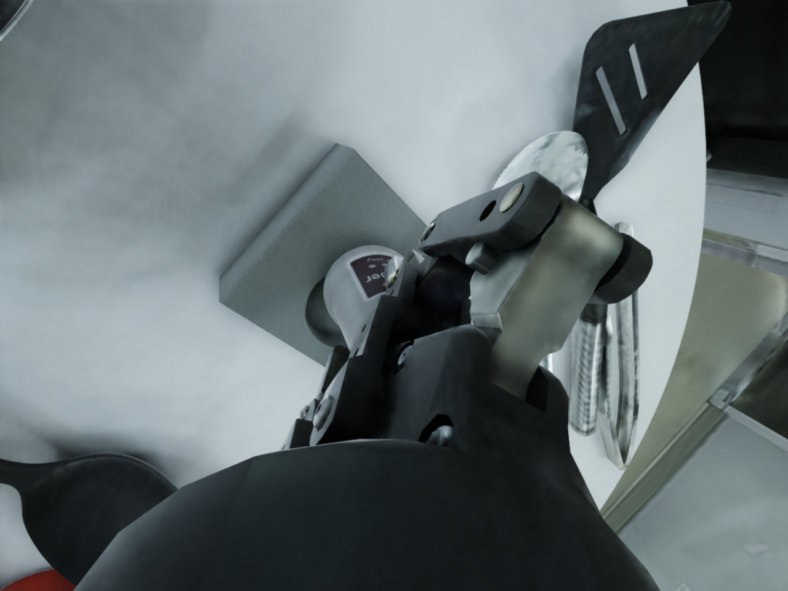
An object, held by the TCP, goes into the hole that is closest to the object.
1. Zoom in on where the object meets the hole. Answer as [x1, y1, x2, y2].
[210, 160, 460, 410]
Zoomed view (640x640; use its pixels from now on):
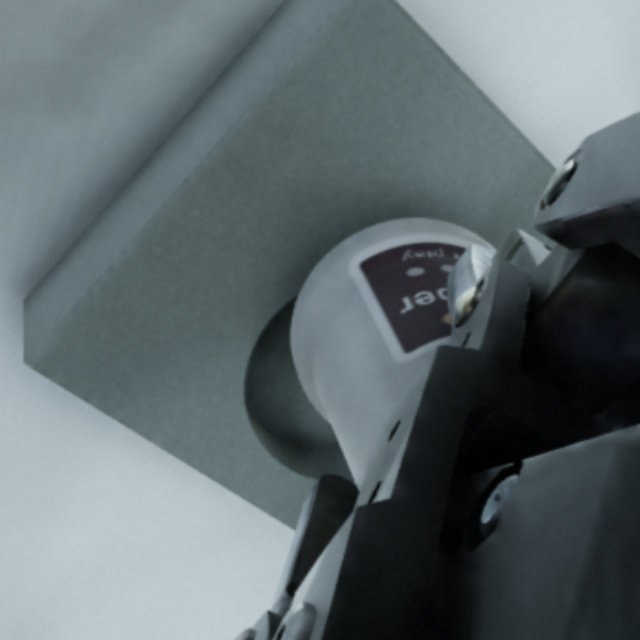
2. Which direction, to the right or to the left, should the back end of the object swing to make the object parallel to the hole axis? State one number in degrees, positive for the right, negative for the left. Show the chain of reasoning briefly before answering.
Leading end at (408, 328)
10 mm back along its center line: (419, 351)
If it were straight, that would be at (425, 348)
The difference has a component of 5.4 px to the left
At about 5.18 px/mm, that's 5.4 / 5.18 = 1.0 mm
Its back end leans asin(1.0 / 10) = 6° that way, so its leading end points to the right
=> 6
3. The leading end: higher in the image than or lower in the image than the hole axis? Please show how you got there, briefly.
Leading end at (408, 328), hole at (360, 381)
Gap along the axis ≈ 9.6 mm
Pushed straight in, it lands at (393, 310)
Its miss has a component of 65.6 px toward the top of the picture
Scale that way ≈ 4.49 px/mm
Offset = 65.6 / 4.49 = 14.6 mm
=> higher
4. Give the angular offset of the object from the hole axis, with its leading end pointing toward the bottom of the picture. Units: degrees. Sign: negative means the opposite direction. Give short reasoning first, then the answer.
Leading end at (408, 328)
10 mm back along its center line: (419, 351)
If it were straight, that would be at (425, 348)
The difference has a component of 2.2 px toward the bottom of the picture
At about 4.9 px/mm, that's 2.2 / 4.9 = 0.4 mm
Its back end leans asin(0.4 / 10) = 2° that way, so its leading end points toward the top of the picture
=> -2
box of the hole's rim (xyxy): [244, 272, 467, 482]
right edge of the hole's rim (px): (468, 363)
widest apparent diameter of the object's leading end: 235 px
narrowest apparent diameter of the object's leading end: 208 px
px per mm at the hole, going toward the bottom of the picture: 4.4
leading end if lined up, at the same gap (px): (373, 401)
